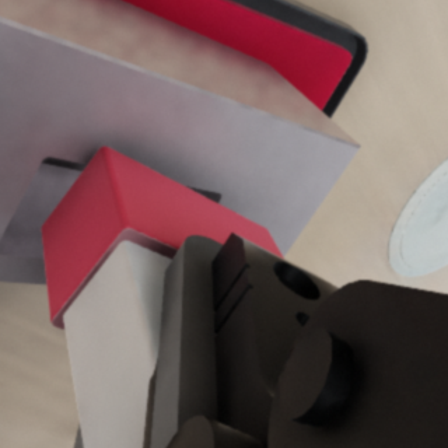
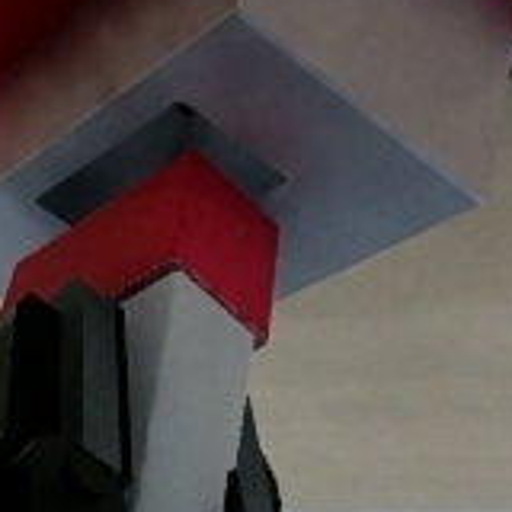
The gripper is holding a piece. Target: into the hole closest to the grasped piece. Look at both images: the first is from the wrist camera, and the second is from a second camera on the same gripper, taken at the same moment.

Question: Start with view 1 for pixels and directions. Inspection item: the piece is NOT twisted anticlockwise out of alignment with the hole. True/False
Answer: True
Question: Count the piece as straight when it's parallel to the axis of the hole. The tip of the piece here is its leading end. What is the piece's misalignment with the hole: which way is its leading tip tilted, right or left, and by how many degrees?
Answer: Right, 9 degrees
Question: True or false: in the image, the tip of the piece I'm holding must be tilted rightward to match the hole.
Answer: False
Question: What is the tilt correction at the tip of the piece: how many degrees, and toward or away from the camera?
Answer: 11° toward the camera
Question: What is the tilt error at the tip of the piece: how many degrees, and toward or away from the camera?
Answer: 11° away from the camera
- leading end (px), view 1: (162, 229)
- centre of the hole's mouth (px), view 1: (118, 221)
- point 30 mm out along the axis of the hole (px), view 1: (195, 348)
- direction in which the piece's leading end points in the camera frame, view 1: [-0.32, -0.50, 0.81]
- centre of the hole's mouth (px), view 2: (154, 191)
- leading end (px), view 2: (144, 247)
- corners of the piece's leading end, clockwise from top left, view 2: (12, 264), (195, 146), (283, 228), (99, 336)
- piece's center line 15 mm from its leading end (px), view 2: (128, 322)
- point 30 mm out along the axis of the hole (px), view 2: (89, 366)
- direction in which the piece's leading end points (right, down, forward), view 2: [0.13, -0.58, 0.80]
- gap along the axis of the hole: 5.9 mm
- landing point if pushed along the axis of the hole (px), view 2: (155, 215)
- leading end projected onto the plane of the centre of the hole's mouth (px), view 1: (148, 208)
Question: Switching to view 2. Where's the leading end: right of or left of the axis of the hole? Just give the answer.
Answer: right
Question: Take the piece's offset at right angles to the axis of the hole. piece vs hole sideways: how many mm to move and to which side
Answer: 1.4 mm, left
